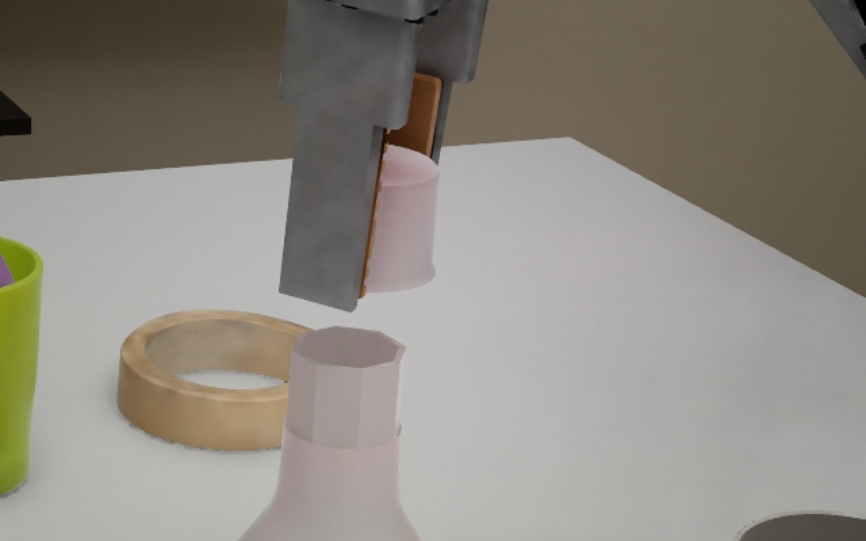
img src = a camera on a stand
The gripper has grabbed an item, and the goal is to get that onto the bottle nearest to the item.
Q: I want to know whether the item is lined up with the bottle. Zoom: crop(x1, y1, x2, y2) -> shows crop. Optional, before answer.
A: crop(230, 200, 470, 440)
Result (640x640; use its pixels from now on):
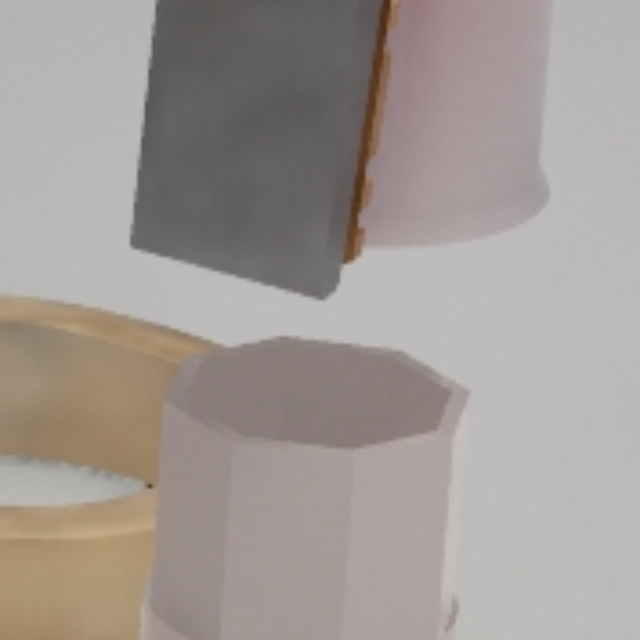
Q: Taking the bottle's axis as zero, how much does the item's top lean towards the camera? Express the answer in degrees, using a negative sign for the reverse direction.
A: -1
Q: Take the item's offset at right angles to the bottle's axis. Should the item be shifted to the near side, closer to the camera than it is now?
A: No
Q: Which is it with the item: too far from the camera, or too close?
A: Too close to the camera, 1.8 mm.
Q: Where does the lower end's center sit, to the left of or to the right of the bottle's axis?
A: right
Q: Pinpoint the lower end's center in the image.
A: (344, 176)
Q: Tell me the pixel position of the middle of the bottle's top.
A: (317, 395)
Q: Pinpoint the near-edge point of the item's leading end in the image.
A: (339, 246)
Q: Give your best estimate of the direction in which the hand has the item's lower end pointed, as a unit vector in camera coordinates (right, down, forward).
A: [-0.08, 0.94, 0.33]
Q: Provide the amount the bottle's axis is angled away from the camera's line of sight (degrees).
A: 68 degrees
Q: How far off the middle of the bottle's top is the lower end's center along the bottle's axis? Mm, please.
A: 19.0 mm
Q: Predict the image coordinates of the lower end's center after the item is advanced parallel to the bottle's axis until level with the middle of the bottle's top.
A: (328, 404)
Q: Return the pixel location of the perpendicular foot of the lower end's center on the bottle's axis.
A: (333, 166)
